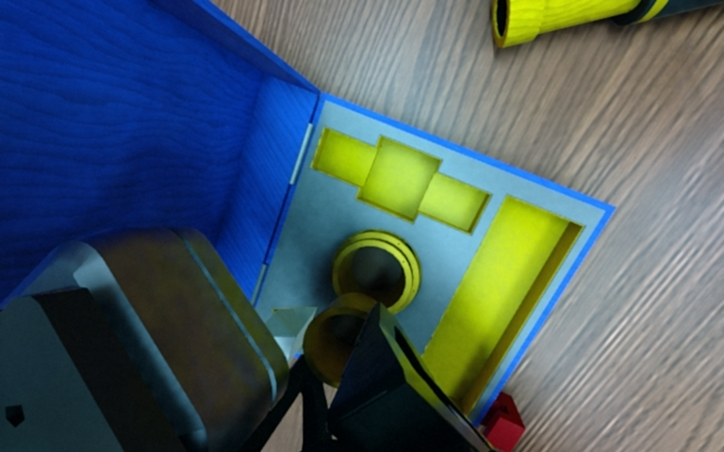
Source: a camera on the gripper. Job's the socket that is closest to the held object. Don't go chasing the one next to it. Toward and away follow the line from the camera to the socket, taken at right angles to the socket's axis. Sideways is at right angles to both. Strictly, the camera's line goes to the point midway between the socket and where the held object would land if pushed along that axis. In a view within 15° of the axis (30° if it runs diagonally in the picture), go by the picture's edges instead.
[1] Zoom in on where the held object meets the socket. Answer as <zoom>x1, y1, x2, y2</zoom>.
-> <zoom>290, 230, 460, 400</zoom>
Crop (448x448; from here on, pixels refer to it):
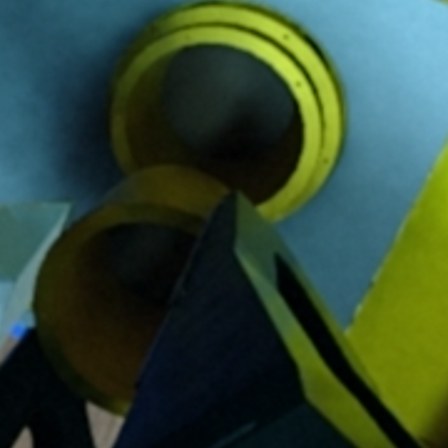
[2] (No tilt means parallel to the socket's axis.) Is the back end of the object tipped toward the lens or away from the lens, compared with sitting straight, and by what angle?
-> Toward the lens, 3°
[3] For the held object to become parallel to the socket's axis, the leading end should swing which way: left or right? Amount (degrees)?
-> 2 deg right
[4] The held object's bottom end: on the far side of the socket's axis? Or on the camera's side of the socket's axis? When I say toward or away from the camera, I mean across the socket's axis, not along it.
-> far side
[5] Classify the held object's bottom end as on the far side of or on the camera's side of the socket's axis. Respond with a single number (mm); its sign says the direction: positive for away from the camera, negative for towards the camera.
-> +19
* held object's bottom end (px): (173, 238)
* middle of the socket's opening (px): (213, 129)
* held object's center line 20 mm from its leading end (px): (157, 286)
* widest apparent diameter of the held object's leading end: 159 px
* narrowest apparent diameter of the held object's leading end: 145 px
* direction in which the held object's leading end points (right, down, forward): [0.13, -0.14, 0.98]
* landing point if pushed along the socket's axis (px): (189, 198)
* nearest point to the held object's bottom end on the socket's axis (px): (199, 163)
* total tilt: 4 deg
